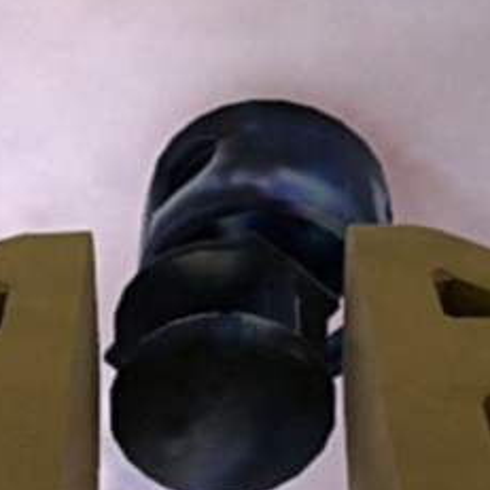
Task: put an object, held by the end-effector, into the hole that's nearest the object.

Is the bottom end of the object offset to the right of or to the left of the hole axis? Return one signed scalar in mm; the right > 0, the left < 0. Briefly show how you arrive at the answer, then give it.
Leading end at [220, 322], hole at [264, 300]
Gap along the axis ≈ 2.0 mm
Pushed straight in, it lands at [222, 298]
Its miss has a component of 41.4 px to the left
Scale that way ≈ 15.98 px/mm
Offset = 41.4 / 15.98 = 2.6 mm
=> -2.6
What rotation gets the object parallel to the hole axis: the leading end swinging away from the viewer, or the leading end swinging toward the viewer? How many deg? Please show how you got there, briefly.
If it were straight, the object would be seen about 44° from end-on
It's seen about 43° from end-on
Its tail end leans 44 - 43 = 1° toward the viewer, so its leading end points away from the viewer
=> toward, 1°
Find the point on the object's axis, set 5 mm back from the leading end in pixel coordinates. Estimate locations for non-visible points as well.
[222, 384]
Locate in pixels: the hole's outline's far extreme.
[258, 380]
